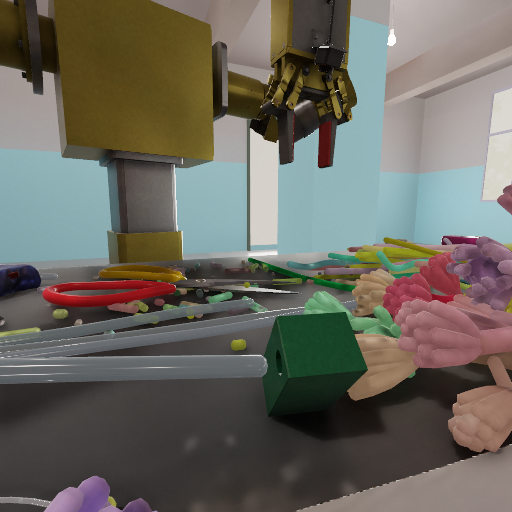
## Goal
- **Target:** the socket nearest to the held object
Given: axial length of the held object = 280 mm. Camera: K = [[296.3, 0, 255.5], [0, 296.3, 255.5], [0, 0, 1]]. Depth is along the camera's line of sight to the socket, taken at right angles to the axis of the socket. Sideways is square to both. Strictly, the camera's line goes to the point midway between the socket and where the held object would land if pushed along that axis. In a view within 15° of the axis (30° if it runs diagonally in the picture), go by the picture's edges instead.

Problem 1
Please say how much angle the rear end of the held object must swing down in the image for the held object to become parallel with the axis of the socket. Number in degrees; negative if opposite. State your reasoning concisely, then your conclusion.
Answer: Leading end at (267, 365)
50 mm back along its center line: (106, 368)
If it were straight, that would be at (106, 380)
The difference has a component of 11.8 px up in the image
At about 3.56 px/mm, that's 11.8 / 3.56 = 3.3 mm
Its rear end leans asin(3.3 / 50) = 4° that way, so its leading end points down in the image
Answer: 4
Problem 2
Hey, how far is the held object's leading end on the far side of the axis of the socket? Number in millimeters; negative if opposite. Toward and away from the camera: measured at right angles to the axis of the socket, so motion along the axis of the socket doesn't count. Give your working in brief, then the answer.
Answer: Leading end at (267, 365), socket at (278, 362)
Gap along the axis ≈ 3.8 mm
Pushed straight in, it lands at (278, 364)
Its miss has a component of 0.4 px away from the camera
Scale that way ≈ 0.68 px/mm
Offset = 0.4 / 0.68 = 0.6 mm
Answer: 0.6
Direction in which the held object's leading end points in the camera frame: [0.98, 0.04, 0.17]
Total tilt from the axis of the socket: 4 degrees
